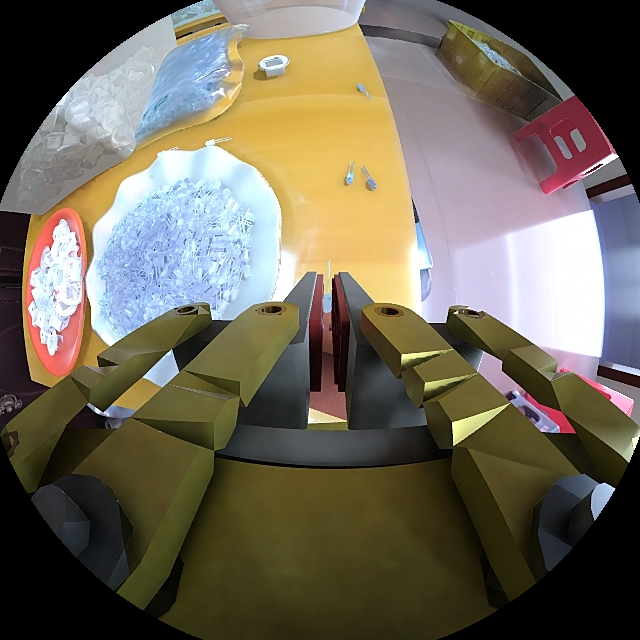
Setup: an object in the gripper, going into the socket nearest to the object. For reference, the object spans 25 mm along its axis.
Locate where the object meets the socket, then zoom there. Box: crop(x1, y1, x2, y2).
crop(260, 250, 380, 370)
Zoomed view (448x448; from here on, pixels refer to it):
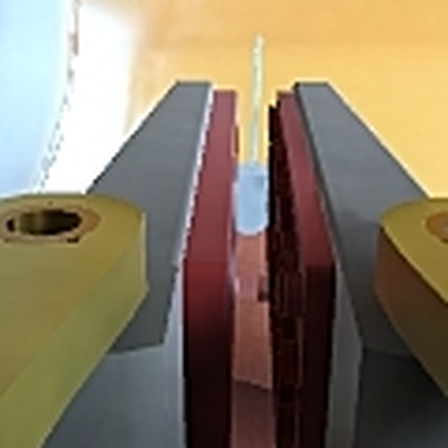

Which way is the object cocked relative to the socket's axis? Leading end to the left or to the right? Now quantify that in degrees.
right, 1°

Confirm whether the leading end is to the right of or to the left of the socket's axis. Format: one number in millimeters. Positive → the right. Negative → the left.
-2.0

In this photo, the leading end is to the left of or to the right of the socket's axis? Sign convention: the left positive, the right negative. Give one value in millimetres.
+2.0

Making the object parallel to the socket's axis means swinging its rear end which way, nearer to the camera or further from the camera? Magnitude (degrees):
nearer, 4°

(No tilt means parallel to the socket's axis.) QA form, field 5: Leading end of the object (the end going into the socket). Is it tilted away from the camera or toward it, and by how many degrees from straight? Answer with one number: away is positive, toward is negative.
-4°

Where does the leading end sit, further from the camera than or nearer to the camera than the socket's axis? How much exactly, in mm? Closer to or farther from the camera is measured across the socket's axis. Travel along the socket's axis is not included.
nearer, 6.4 mm

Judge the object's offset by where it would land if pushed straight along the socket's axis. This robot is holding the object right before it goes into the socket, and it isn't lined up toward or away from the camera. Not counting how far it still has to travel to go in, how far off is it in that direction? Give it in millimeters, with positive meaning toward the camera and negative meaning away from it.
+6.4 mm

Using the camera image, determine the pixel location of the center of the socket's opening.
(259, 287)

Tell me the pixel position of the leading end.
(249, 233)

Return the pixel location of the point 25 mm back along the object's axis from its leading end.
(258, 36)

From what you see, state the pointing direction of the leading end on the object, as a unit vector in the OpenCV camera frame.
[-0.03, 0.92, 0.39]

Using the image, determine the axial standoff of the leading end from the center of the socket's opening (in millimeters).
11.2 mm

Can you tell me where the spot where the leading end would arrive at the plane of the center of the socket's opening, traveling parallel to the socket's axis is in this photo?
(243, 309)

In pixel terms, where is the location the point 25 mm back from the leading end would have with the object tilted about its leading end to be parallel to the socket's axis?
(263, 39)

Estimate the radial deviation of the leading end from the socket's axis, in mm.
6.7 mm
